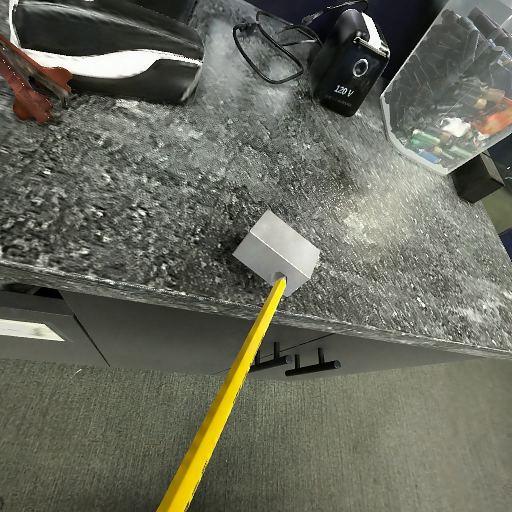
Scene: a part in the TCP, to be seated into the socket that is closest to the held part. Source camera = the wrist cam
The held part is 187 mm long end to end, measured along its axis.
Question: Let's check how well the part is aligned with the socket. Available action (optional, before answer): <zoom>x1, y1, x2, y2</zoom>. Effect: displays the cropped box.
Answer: <zoom>240, 240, 340, 340</zoom>
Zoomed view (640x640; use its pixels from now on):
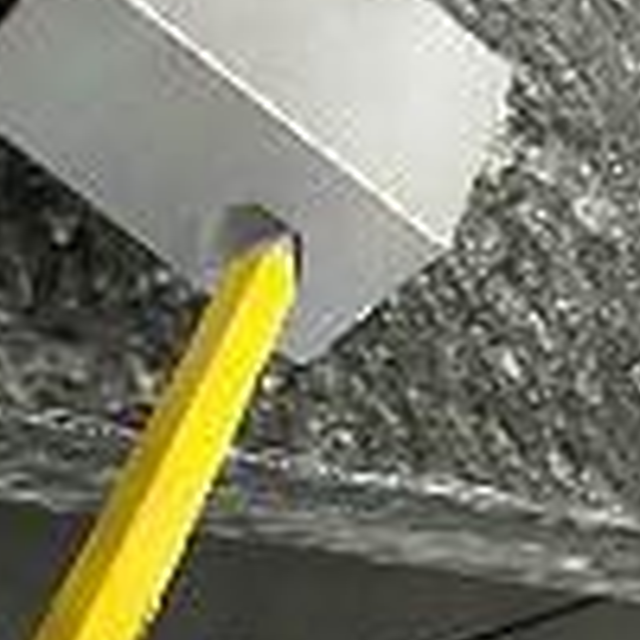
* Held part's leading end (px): [285, 232]
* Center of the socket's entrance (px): [250, 248]
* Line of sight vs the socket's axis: 43°
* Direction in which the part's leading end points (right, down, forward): [0.32, -0.41, 0.85]
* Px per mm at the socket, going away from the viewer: 6.3
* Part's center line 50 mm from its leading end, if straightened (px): [119, 569]
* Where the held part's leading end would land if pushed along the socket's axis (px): [290, 222]
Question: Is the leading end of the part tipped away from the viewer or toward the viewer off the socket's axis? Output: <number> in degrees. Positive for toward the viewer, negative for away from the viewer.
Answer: -10
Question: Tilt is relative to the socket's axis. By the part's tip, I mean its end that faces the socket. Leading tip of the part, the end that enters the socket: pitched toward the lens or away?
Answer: Away
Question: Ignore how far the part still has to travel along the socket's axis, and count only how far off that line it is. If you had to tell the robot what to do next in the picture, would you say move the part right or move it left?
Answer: I'd say move it left.
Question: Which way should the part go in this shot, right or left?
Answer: It should go left.
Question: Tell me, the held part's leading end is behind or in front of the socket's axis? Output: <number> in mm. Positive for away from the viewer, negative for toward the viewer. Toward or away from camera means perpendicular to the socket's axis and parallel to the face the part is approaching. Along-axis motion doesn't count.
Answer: -6.4
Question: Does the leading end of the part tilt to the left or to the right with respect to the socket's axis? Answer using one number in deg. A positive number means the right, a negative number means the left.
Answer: 0
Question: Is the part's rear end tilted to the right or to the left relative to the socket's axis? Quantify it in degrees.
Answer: 0°
